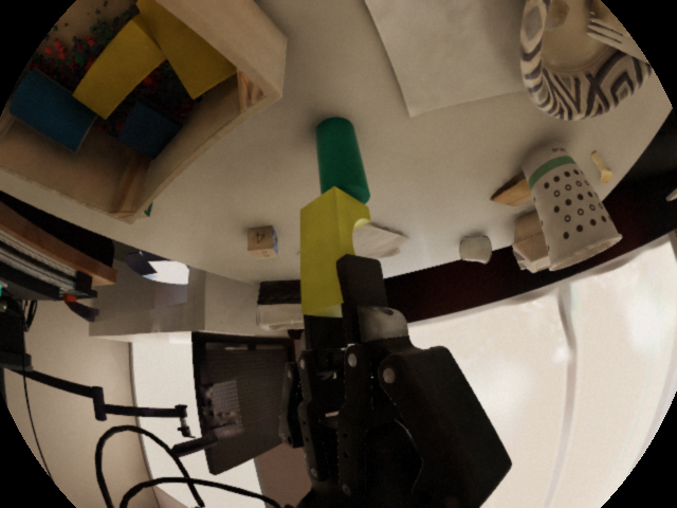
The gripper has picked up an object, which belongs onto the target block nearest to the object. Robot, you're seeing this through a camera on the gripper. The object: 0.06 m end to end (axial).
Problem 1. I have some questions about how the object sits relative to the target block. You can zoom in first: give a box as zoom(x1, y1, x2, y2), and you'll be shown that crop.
zoom(250, 130, 420, 300)
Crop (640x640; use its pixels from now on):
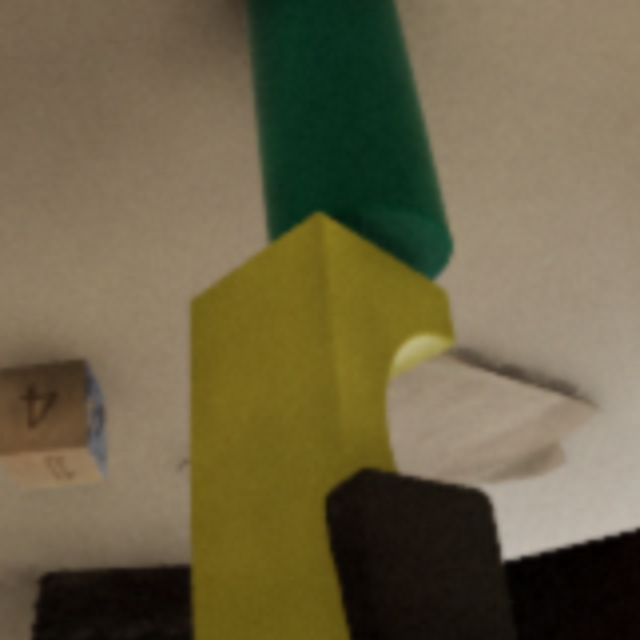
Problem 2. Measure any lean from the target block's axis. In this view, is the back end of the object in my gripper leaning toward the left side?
Yes
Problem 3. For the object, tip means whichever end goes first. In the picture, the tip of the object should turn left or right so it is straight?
left
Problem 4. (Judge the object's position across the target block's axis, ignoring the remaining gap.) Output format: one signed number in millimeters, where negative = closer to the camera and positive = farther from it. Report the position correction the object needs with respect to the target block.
-1.9
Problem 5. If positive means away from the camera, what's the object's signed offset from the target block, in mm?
+1.9 mm
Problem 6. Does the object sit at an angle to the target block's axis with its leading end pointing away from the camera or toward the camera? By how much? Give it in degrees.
away, 4°
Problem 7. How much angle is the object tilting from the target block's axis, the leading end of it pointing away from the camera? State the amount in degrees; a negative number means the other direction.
4
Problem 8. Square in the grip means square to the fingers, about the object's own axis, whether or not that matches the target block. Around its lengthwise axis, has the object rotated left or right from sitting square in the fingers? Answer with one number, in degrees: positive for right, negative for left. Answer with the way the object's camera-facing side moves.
12
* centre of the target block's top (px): (363, 263)
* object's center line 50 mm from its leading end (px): (344, 609)
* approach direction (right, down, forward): [-0.12, -0.93, 0.35]
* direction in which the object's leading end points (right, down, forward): [-0.08, -0.91, 0.42]
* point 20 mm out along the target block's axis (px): (381, 378)
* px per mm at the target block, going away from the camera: 3.5
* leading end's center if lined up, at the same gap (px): (366, 281)
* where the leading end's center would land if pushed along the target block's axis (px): (316, 276)
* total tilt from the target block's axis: 5°
